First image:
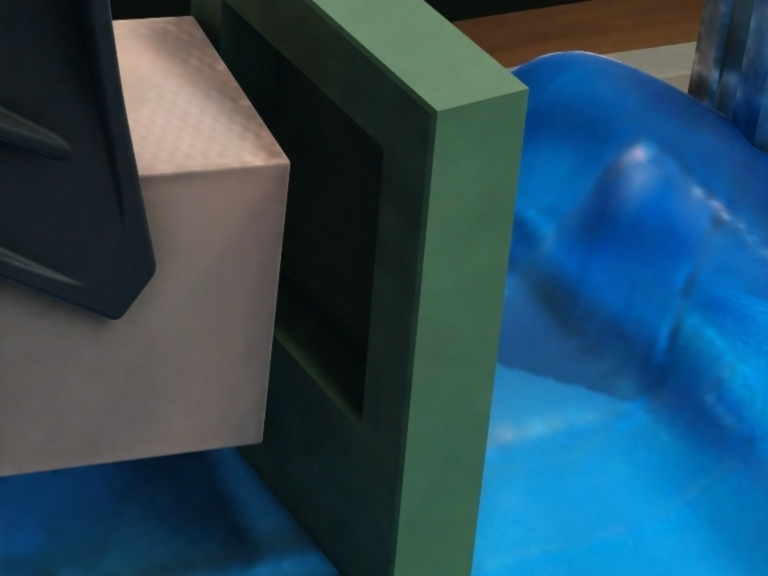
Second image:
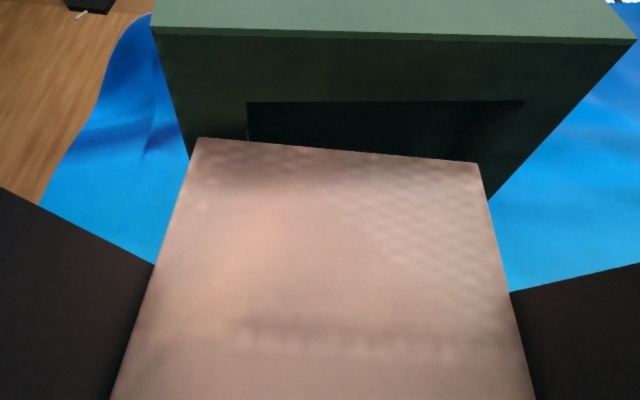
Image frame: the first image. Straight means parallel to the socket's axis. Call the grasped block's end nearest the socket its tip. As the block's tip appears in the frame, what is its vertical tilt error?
Tip tilted down
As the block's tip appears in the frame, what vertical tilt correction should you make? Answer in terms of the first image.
Tip tilted up
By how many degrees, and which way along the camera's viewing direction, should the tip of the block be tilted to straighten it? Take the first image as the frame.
6.3° away from the camera
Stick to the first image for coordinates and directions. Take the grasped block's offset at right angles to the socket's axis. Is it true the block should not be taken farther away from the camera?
Yes
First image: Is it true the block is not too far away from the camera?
No
